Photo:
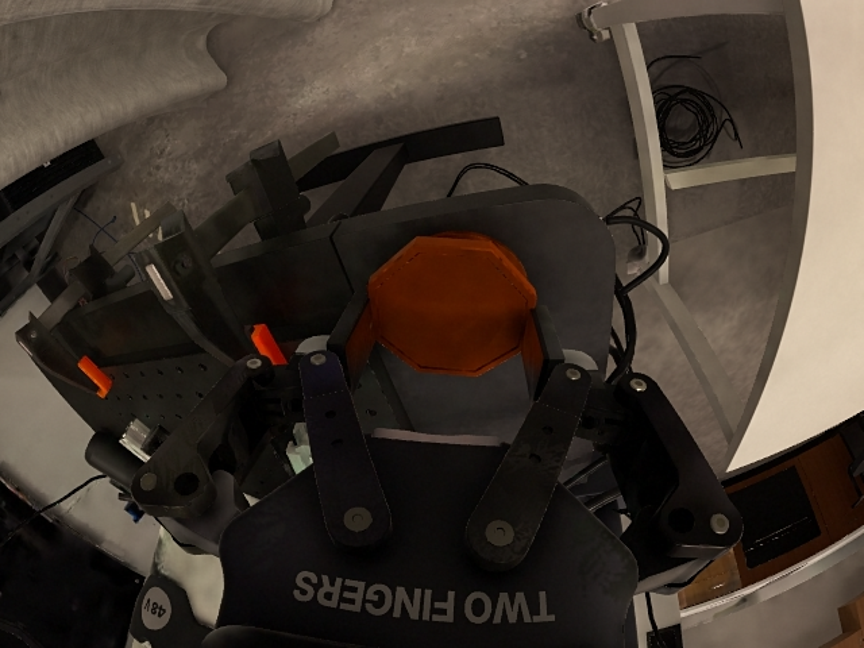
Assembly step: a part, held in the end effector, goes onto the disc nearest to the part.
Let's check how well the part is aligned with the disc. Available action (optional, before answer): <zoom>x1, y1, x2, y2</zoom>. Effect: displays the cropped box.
<zoom>300, 120, 620, 440</zoom>
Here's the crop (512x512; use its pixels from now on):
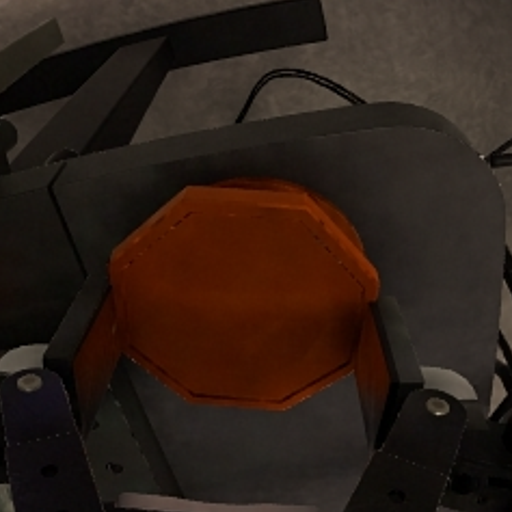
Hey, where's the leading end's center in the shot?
[242, 301]
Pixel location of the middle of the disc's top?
[256, 284]
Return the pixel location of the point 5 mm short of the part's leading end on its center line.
[241, 314]
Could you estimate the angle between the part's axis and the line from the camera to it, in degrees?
37
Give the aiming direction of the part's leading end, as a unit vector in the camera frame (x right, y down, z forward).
[0.09, -0.63, 0.77]
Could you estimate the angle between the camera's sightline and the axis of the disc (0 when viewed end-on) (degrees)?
35
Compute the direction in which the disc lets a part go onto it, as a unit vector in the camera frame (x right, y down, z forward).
[0.08, -0.63, 0.77]
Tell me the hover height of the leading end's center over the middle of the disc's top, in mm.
25.2
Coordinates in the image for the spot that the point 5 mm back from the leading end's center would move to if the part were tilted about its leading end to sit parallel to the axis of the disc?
[241, 314]
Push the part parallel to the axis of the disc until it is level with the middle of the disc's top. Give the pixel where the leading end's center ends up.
[245, 248]
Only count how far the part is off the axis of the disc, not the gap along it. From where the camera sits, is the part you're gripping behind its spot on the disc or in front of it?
In front
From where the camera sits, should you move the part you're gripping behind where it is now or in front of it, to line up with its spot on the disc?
Behind
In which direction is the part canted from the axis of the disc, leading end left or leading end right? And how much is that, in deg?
1° right
